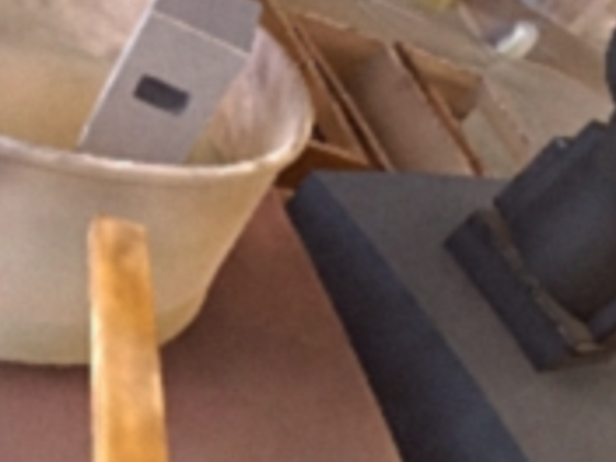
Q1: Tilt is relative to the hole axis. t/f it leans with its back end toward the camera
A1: true
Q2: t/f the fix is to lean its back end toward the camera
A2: false
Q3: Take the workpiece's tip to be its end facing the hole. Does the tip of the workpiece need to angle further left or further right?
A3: Further right
